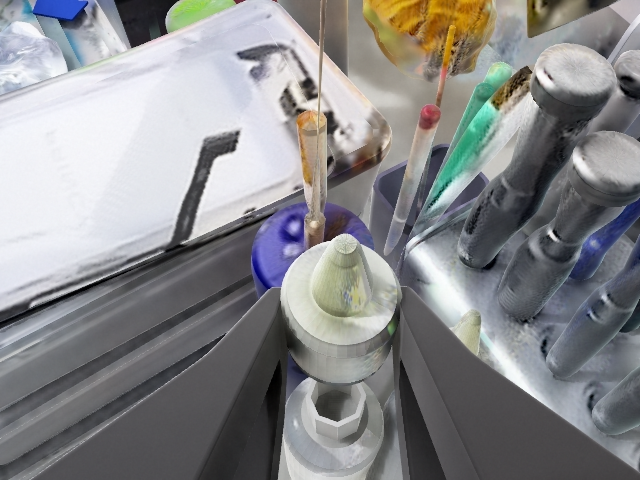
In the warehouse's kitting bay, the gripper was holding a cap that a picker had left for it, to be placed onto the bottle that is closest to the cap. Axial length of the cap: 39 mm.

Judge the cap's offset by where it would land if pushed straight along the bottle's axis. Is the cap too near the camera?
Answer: Yes
